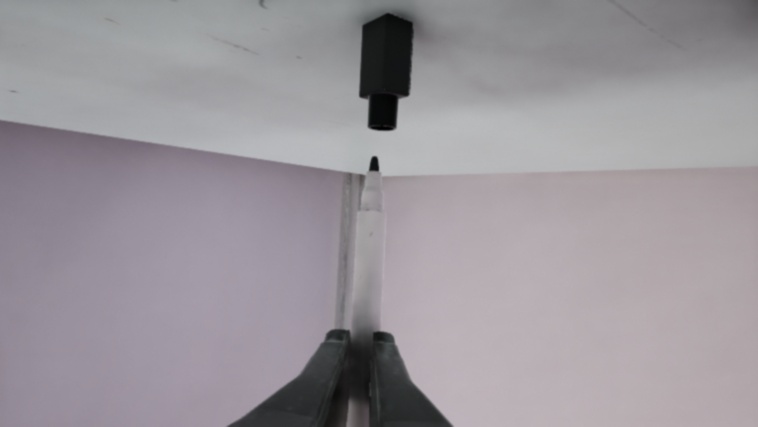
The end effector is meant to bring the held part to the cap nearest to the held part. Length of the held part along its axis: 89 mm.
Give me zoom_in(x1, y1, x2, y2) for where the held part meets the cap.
zoom_in(280, 100, 460, 280)
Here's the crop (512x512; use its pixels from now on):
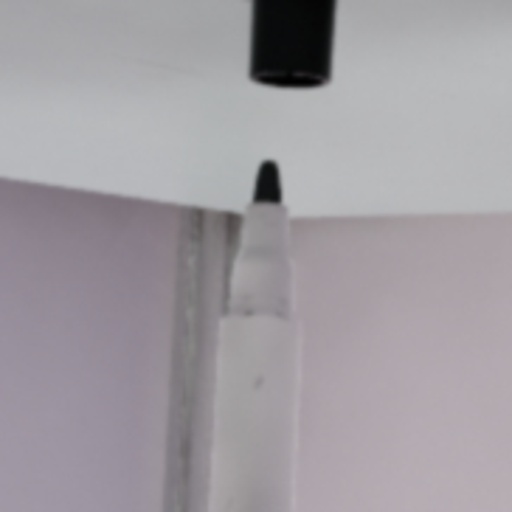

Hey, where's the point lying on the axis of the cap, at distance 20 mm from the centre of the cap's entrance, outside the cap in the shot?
(280, 261)

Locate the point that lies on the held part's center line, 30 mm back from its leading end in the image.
(255, 428)

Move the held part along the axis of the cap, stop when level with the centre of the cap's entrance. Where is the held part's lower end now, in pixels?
(273, 84)

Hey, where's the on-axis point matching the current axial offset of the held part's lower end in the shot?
(285, 159)

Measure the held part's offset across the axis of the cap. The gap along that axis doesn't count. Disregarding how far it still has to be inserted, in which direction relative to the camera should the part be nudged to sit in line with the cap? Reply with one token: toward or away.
toward

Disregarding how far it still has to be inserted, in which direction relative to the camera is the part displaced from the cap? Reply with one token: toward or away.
away

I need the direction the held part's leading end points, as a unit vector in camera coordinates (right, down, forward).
[0.05, -0.99, 0.16]

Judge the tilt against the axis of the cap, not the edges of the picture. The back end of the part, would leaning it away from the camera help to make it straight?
Yes

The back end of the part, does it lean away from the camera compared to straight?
No

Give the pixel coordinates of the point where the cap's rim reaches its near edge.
(290, 74)

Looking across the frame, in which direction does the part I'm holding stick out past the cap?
To the left.

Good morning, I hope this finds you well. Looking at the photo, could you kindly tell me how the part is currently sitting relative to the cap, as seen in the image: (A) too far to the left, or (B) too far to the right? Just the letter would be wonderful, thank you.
A

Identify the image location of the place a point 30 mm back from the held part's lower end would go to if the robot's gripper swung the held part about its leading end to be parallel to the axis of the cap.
(255, 428)

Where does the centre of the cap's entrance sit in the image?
(289, 80)

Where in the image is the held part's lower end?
(269, 161)

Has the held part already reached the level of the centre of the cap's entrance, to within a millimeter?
No

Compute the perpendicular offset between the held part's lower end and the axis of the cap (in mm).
3 mm
